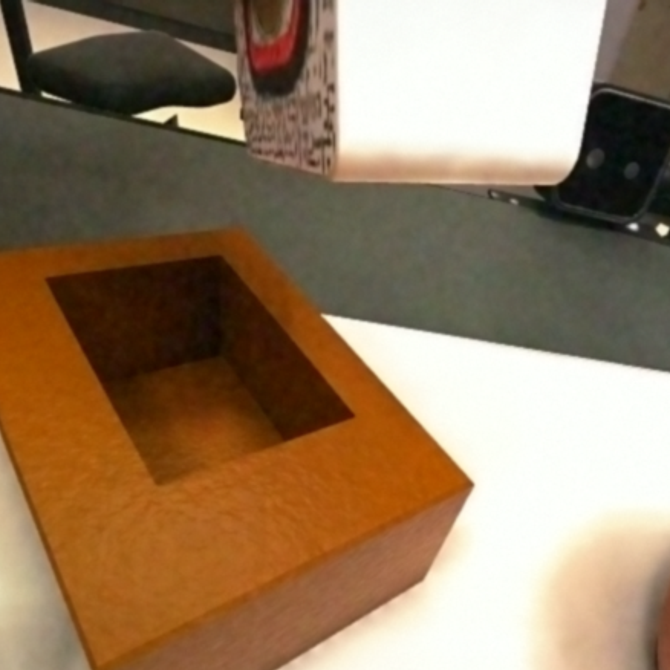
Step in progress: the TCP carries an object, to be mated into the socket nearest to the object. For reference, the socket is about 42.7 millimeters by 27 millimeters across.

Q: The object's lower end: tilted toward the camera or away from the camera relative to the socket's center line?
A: Toward

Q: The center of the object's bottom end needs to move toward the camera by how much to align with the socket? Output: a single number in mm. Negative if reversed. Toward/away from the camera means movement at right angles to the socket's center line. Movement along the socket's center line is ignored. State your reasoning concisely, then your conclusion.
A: Lower end at [380, 170], socket at [196, 345]
Gap along the axis ≈ 30.4 mm
Pushed straight in, it lands at [337, 384]
Its miss has a component of 24.8 px toward the camera
Scale that way ≈ 4.55 px/mm
Offset = 24.8 / 4.55 = 5.5 mm
Answer: -5.5

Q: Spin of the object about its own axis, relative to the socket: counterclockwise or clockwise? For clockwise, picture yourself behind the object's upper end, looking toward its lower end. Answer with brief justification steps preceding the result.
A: Across its lower end, its midline runs from [279, 168] to [467, 172]
Matched to the socket, that would run from [290, 170] to [452, 171]
So it's rolled about 16° clockwise
Answer: Clockwise

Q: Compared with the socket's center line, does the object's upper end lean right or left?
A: Left

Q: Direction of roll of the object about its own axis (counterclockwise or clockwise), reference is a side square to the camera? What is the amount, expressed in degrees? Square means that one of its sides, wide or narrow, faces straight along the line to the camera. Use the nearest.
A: Counterclockwise, 22°

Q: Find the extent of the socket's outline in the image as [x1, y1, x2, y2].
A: [43, 254, 356, 487]

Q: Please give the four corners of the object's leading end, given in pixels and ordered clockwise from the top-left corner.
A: [246, 158], [402, 163], [571, 187], [335, 184]

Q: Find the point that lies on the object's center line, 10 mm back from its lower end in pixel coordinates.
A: [382, 54]

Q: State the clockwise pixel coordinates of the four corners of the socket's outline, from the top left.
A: [43, 277], [221, 254], [356, 416], [156, 487]

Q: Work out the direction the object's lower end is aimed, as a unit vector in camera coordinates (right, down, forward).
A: [-0.04, 0.87, 0.49]

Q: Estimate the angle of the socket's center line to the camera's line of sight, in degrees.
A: 51°

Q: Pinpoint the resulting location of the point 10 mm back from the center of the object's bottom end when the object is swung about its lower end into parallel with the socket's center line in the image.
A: [401, 59]
